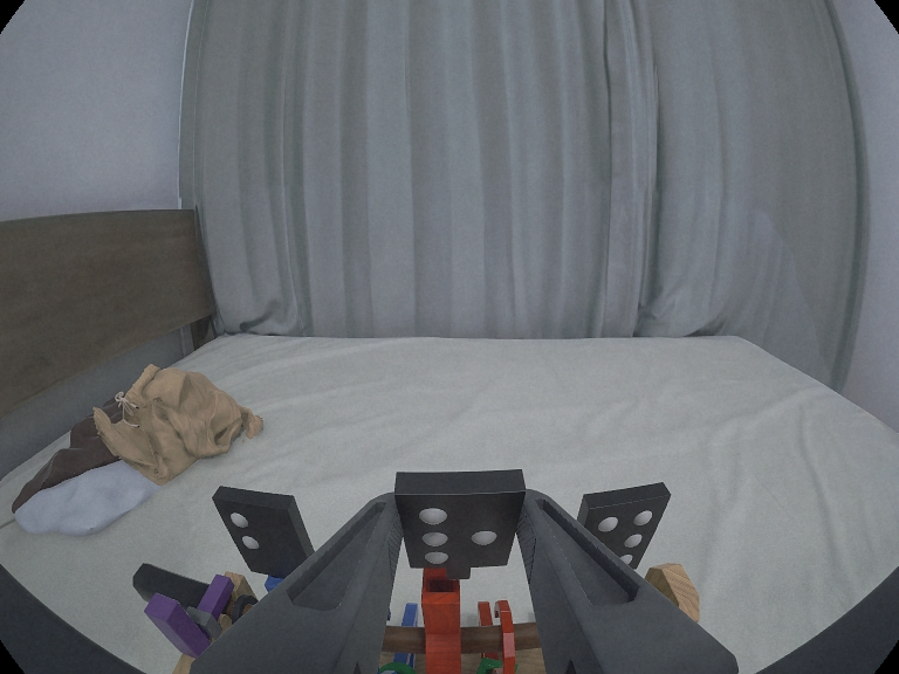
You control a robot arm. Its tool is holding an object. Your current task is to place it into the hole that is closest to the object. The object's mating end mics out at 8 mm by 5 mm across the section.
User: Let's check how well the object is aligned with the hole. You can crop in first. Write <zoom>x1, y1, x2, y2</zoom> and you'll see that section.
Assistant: <zoom>380, 480, 530, 630</zoom>
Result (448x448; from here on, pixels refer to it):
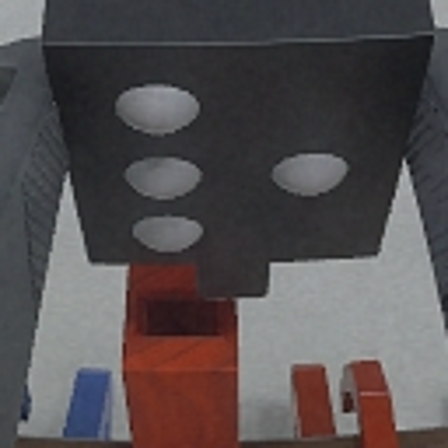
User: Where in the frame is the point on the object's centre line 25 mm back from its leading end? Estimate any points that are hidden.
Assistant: [234, 195]
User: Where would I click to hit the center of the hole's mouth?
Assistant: [181, 313]
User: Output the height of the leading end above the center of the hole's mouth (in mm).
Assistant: 11
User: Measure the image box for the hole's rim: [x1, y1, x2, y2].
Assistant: [139, 292, 221, 335]
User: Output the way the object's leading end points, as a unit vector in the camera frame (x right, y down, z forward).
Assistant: [0.01, 0.86, 0.51]
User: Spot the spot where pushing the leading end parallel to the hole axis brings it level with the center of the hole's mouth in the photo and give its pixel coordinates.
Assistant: [232, 338]
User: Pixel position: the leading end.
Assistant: [231, 287]
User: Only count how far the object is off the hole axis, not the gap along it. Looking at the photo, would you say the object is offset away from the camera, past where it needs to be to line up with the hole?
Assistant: No
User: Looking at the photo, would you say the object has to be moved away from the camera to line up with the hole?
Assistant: Yes
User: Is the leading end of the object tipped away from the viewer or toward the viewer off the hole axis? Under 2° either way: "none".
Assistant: Away
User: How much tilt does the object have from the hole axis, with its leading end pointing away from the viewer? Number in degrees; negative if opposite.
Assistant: 15
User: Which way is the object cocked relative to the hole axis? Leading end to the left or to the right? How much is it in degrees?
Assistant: 0°
